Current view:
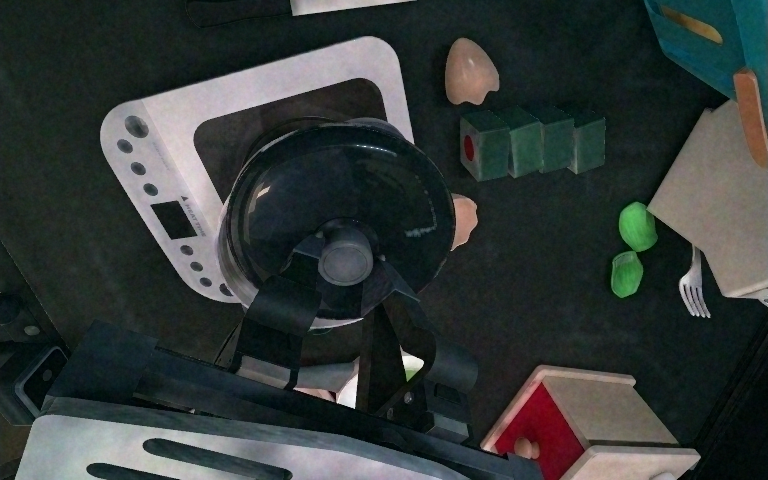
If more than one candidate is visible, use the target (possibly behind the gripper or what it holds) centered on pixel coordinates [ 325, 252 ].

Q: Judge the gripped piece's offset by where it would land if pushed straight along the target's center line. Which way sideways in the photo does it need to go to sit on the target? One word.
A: left
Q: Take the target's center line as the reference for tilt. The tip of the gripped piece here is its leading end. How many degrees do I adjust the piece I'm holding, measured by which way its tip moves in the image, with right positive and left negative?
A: -7°
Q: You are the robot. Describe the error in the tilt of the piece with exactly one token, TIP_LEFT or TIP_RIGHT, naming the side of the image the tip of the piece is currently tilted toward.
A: TIP_RIGHT
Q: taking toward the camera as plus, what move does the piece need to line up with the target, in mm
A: -17.9 mm
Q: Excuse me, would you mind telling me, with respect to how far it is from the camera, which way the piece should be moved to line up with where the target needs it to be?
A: Farther from the camera
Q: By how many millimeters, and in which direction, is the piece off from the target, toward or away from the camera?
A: 17.9 mm toward the camera
